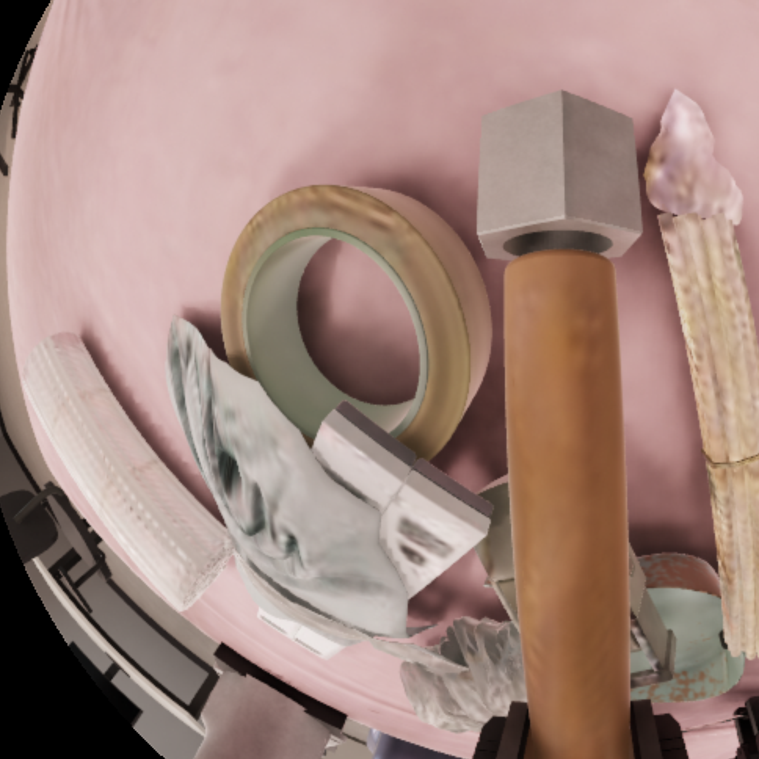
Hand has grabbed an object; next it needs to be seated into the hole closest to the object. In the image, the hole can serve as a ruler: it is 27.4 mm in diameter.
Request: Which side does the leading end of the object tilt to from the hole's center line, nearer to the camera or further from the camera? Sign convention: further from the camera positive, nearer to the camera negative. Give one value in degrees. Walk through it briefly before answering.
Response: Leading end at (559, 266)
50 mm back along its center line: (567, 478)
If it were straight, that would be at (566, 473)
The difference has a component of 6.0 px nearer to the camera
At about 1.15 px/mm, that's 6.0 / 1.15 = 5.2 mm
Its rear end leans asin(5.2 / 50) = 6° that way, so its leading end points further from the camera
Answer: 6

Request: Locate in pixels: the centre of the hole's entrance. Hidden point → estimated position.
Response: (557, 246)

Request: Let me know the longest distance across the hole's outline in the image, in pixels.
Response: 110

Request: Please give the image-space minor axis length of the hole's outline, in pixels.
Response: 29

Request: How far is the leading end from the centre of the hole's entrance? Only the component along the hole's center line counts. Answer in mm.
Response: 5.5 mm

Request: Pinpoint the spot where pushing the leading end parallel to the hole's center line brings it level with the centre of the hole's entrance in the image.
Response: (559, 244)

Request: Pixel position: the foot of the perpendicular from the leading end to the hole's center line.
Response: (558, 267)
